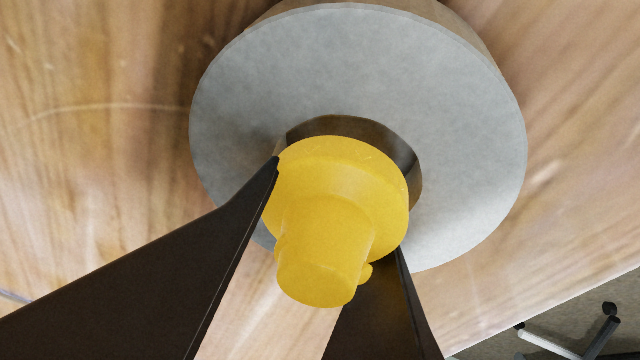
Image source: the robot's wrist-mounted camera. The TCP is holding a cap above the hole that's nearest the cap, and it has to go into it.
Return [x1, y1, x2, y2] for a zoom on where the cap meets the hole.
[170, 60, 470, 360]
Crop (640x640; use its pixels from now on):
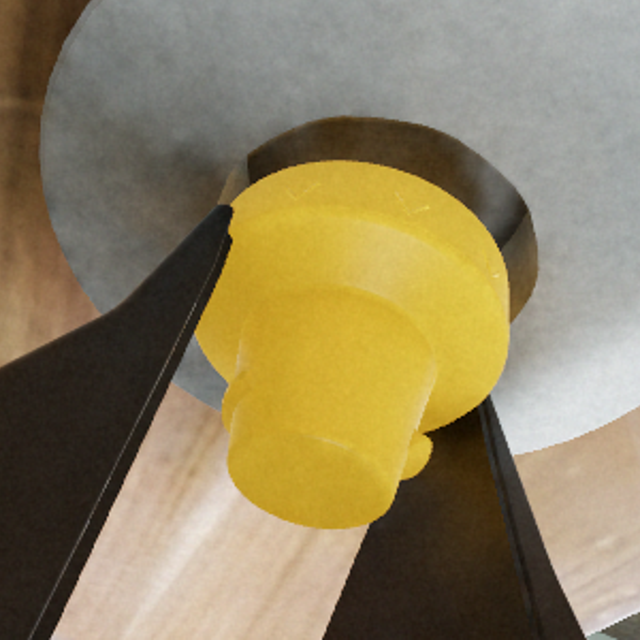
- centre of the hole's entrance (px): (369, 260)
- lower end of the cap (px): (354, 287)
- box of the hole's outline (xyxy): [212, 116, 538, 369]
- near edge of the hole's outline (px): (400, 119)
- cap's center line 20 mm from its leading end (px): (327, 404)
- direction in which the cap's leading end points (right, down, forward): [0.19, -0.63, 0.75]
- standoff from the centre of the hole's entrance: 1.7 mm
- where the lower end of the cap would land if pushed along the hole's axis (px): (356, 279)

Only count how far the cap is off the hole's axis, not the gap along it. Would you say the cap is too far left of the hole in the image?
Yes

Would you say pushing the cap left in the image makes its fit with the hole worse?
Yes

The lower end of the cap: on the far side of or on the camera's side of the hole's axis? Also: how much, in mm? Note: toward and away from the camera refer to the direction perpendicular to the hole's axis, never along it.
3.8 mm to the far side

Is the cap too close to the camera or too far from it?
Too far
